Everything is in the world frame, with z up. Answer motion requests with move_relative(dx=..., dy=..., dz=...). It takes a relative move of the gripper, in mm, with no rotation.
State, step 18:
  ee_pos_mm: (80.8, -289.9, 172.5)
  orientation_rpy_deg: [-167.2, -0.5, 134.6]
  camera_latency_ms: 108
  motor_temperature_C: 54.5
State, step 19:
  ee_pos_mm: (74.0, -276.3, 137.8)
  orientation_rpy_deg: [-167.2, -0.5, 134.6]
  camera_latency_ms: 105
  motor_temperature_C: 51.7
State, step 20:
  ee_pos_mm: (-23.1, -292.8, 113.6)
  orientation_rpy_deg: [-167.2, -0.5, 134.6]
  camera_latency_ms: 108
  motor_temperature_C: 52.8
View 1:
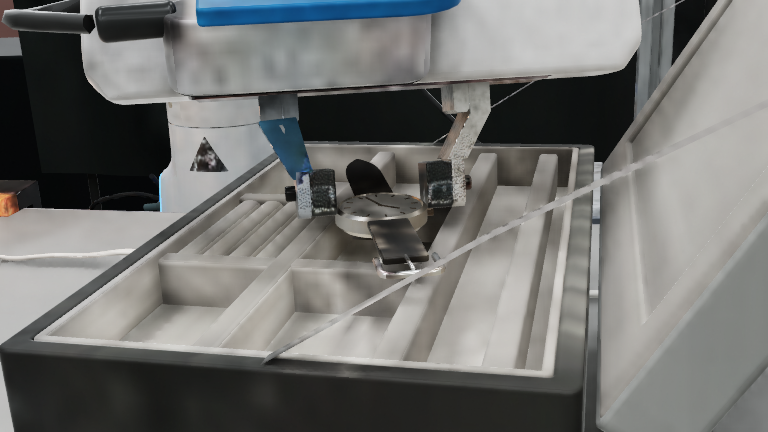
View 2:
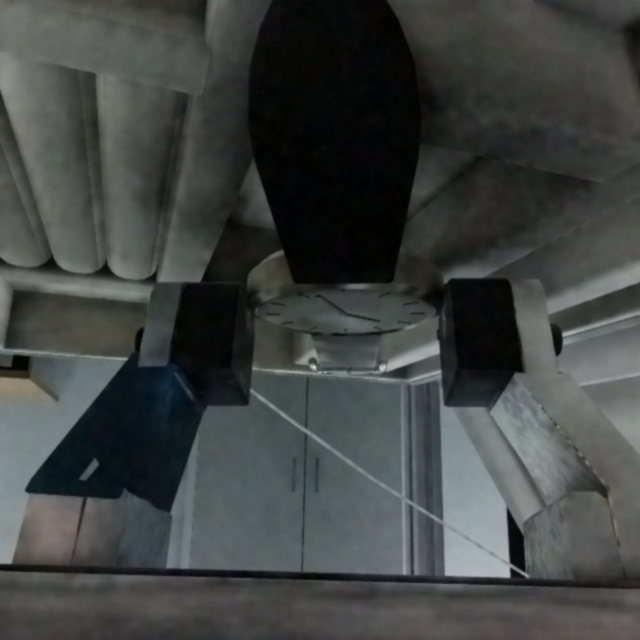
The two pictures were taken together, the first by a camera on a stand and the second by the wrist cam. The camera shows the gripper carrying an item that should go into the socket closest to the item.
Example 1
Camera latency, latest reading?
108 ms
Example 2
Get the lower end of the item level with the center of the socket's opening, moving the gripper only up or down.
move_relative(dx=0.0, dy=0.0, dz=-2.9)
